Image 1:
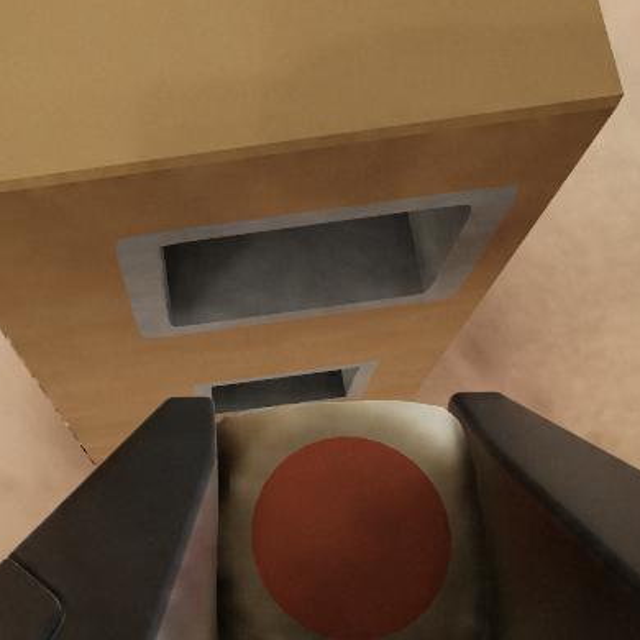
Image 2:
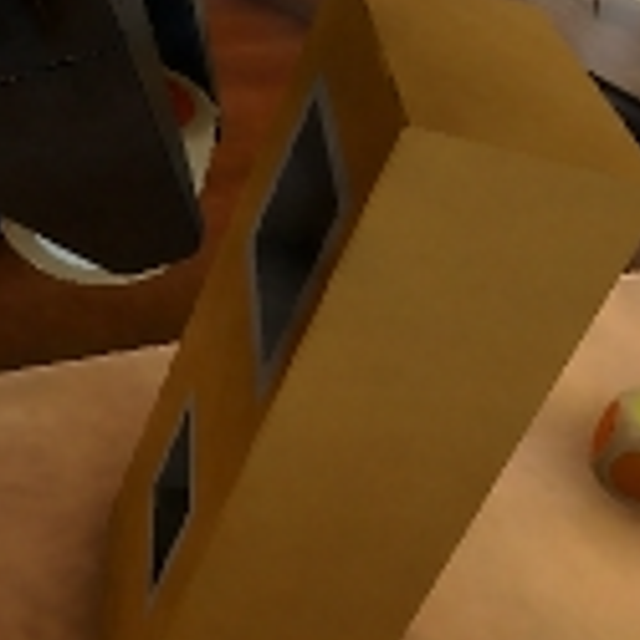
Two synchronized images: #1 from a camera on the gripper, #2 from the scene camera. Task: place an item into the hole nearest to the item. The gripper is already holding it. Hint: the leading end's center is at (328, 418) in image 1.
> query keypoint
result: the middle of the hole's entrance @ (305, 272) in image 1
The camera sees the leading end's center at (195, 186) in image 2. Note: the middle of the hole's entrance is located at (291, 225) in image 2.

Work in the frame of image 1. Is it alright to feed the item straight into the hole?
No. Swing the item's tail end 5.4° to the right, pivoting on its leading end. Move the item 2.8 mm further from the camera. Then push it straight in.
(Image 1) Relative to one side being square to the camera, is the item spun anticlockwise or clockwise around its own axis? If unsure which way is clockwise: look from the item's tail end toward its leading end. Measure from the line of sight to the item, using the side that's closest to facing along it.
clockwise
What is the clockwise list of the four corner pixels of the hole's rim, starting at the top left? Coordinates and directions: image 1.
(154, 246), (477, 201), (427, 293), (169, 328)
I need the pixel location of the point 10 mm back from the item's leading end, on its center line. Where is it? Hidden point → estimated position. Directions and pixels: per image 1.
(337, 537)
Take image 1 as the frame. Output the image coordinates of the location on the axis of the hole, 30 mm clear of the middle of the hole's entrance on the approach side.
(364, 610)
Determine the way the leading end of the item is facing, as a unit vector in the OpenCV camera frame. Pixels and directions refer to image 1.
[-0.03, -0.96, 0.29]
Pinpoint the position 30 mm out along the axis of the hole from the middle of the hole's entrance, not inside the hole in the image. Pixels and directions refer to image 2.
(62, 179)
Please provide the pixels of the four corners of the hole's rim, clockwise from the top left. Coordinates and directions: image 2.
(315, 93), (340, 208), (264, 371), (253, 238)
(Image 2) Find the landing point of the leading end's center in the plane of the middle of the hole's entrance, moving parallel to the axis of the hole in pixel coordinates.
(298, 207)
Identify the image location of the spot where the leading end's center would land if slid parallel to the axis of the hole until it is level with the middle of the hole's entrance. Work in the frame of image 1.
(302, 264)
